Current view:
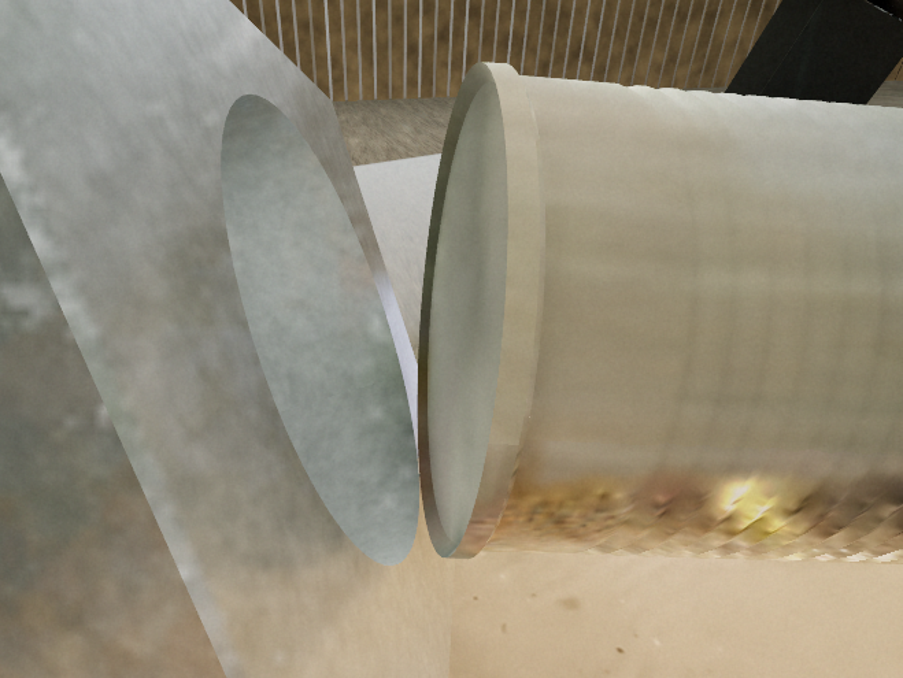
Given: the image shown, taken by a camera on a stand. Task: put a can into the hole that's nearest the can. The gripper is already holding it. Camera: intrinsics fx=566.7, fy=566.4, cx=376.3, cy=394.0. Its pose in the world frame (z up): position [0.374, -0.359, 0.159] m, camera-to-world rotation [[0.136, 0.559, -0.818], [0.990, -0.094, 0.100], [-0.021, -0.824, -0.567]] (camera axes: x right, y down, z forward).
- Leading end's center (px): (444, 321)
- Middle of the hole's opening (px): (348, 331)
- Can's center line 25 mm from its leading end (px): (594, 329)
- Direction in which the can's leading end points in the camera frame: [-1.00, -0.05, -0.04]
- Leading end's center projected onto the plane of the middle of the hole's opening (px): (354, 349)

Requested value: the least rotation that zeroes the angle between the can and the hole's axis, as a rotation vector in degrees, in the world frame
[24, -3, -3]

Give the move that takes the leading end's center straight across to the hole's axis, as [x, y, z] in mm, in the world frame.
[-1.0, -0.9, 2.9]

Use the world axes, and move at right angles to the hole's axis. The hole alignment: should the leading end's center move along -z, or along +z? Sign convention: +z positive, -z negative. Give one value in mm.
+2.9

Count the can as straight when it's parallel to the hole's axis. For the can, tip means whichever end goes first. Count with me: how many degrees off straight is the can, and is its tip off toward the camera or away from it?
14 degrees, toward the camera.

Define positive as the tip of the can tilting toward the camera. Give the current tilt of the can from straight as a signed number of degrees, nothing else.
14

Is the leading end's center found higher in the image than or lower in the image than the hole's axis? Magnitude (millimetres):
3.1 mm lower
